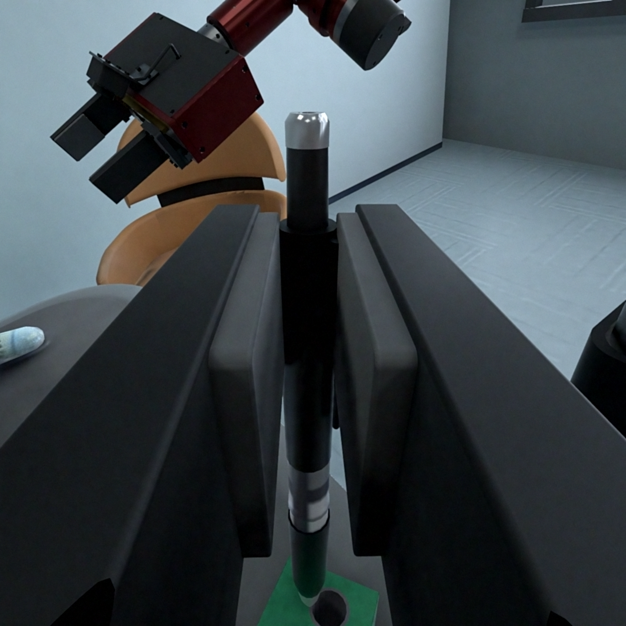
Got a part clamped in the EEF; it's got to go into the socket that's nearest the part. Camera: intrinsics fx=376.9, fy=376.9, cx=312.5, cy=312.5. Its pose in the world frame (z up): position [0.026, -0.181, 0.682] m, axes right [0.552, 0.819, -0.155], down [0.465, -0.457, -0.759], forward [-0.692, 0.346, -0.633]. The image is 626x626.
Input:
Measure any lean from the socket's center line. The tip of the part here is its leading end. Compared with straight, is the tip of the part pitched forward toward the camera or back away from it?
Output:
The tip is pitched back away from the camera.

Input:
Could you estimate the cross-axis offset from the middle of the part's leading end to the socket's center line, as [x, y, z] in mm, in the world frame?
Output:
[3.4, 5.8, -1.3]

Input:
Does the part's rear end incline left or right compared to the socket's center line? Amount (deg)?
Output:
0 degrees

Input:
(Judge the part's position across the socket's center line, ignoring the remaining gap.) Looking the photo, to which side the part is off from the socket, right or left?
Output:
Left

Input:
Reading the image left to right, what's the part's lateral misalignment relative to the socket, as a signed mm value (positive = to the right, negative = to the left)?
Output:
-6.8 mm

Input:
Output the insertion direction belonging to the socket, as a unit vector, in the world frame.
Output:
[0.14, -0.29, -0.95]

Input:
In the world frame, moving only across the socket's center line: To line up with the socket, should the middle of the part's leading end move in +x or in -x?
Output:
+x
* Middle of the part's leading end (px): [309, 602]
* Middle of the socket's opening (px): [329, 608]
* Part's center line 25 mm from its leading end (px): [309, 565]
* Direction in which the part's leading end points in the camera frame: [0.00, 0.85, 0.53]
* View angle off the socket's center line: 28 degrees
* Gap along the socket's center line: 4.2 mm
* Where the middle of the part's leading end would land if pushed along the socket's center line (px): [309, 610]
